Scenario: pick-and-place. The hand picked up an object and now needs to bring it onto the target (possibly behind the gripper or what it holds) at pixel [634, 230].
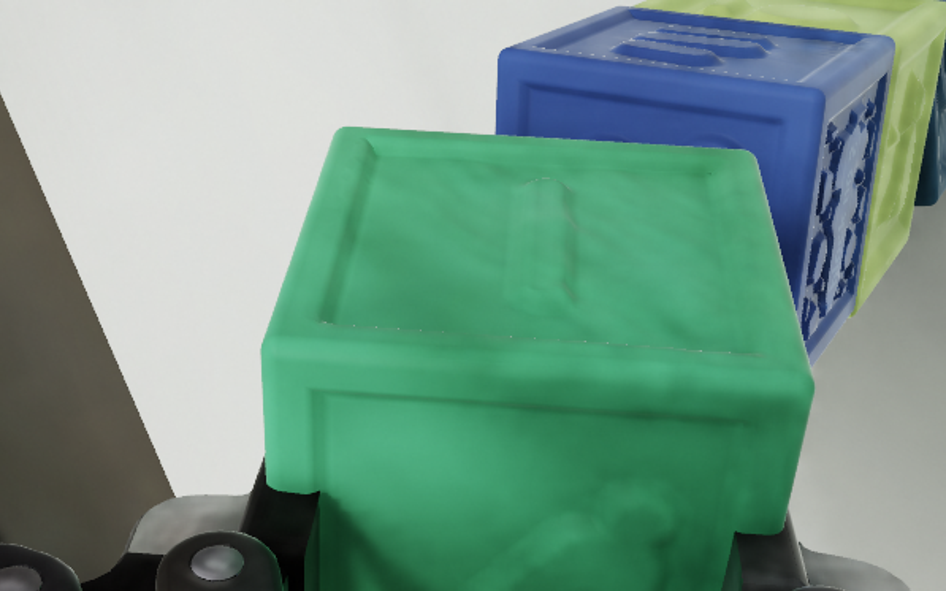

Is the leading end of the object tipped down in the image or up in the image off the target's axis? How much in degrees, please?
9° up
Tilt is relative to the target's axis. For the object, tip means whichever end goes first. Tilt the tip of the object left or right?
Right
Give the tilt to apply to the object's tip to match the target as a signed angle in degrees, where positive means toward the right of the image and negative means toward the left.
+24°
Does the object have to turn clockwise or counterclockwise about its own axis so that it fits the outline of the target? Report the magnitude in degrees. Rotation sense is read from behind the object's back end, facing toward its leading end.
3° counterclockwise
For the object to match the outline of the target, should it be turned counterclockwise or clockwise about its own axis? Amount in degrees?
3° counterclockwise
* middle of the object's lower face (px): (528, 311)
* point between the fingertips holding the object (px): (521, 431)
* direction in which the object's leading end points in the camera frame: [0.09, -0.56, 0.82]
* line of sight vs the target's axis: 27°
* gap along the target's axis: 41.2 mm
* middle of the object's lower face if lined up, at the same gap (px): (527, 312)
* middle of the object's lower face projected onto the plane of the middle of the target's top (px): (635, 230)
